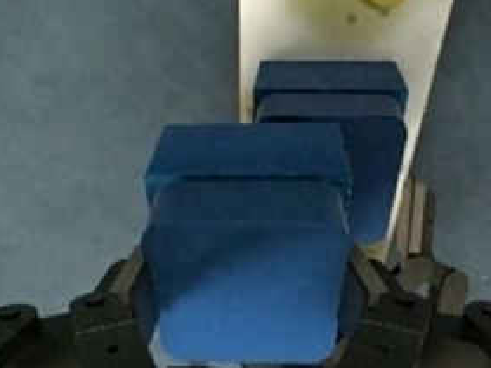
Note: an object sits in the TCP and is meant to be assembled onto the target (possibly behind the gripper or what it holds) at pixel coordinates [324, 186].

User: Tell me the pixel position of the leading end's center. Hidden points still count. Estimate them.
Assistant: (251,200)
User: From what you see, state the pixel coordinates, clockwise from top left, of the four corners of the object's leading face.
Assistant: (162,123), (339,122), (323,263), (181,262)
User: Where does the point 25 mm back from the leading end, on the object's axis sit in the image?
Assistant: (249,237)
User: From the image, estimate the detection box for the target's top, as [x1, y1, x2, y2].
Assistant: [251, 113, 413, 247]
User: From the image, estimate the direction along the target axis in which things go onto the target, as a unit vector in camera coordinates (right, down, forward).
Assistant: [0.10, -0.66, 0.75]
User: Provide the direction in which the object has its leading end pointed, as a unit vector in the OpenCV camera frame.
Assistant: [0.04, -0.67, 0.74]
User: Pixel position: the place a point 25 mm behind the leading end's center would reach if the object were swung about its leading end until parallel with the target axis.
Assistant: (245,236)
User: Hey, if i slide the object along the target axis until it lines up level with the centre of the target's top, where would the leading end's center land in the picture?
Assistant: (253,187)
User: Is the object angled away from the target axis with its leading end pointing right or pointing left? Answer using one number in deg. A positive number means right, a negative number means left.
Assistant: -3.7
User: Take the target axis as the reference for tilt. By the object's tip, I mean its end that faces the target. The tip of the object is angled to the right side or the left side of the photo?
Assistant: It is angled to the left side.
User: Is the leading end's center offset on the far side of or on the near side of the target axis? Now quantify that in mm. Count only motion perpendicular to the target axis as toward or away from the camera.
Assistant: 2.0 mm to the far side
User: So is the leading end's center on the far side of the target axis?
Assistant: Yes
